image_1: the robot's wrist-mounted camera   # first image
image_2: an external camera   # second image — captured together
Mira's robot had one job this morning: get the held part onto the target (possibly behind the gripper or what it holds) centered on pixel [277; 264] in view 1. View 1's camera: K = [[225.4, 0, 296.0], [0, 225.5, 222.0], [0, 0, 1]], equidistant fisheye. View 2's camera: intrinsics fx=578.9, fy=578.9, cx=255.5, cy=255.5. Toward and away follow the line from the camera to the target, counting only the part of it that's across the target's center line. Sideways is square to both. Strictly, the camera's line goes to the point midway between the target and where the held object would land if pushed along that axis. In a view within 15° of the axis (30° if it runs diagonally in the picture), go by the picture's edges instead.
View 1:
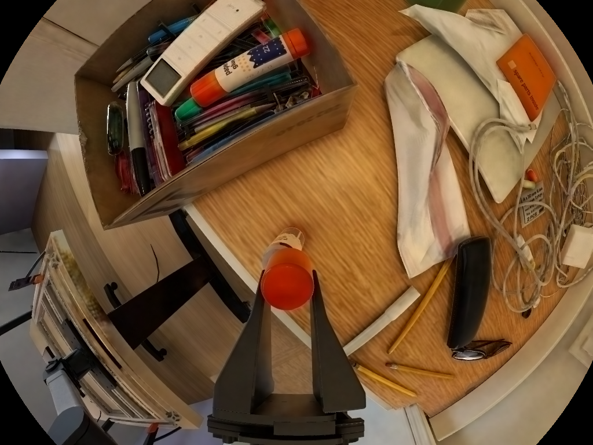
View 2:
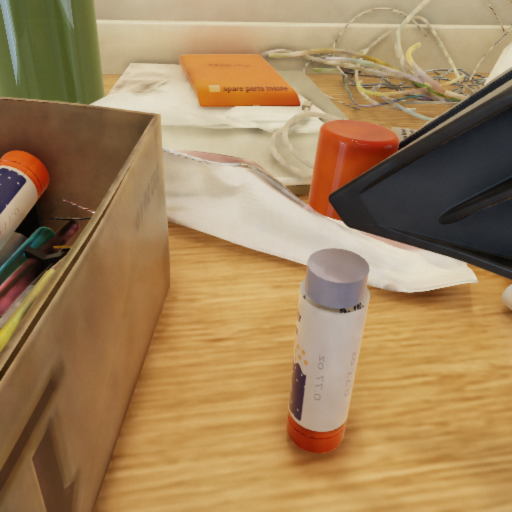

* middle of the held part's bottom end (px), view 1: [289, 268]
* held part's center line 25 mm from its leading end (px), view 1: [288, 287]
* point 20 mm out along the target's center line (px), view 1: [272, 275]
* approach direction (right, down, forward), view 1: [0.09, -0.16, 0.98]
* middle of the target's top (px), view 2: [338, 264]
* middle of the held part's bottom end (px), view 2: [346, 206]
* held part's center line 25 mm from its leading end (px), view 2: [359, 137]
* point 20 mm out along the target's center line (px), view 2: [346, 215]
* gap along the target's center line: 18 mm
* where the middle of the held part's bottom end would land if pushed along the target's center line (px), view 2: [339, 248]
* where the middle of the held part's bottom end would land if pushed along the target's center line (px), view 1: [292, 259]

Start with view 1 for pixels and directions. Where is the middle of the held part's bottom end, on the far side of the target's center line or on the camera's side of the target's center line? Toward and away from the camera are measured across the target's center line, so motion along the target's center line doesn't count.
camera's side

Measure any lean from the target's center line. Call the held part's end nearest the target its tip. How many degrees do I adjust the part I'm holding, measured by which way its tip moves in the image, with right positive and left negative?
5°

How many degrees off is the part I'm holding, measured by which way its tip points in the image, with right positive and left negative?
-5°

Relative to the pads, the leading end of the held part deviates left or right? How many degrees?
left, 1°
